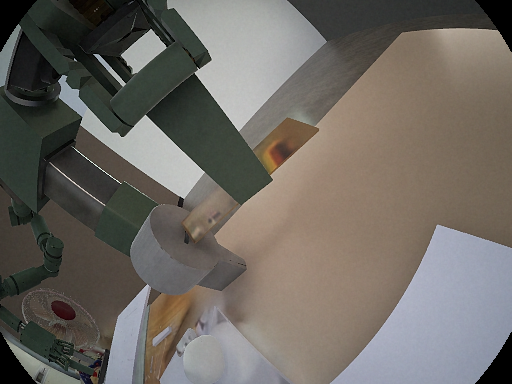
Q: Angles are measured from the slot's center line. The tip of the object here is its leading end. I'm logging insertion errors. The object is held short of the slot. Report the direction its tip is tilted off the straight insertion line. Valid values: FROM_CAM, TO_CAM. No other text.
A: TO_CAM
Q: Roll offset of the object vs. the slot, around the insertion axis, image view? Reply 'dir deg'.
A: ccw 41
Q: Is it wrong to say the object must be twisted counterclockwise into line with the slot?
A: Yes
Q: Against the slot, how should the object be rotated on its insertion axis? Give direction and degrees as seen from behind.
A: Clockwise 41°
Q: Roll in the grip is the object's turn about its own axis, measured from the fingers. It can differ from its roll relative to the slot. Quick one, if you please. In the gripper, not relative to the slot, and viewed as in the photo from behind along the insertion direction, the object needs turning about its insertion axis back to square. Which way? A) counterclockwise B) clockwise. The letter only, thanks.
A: B
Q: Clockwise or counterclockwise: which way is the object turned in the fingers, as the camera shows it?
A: counterclockwise
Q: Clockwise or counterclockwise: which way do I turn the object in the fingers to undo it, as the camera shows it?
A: clockwise
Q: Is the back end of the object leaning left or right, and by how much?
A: Right, 5°
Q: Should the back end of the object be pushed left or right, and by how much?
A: Left, 5°
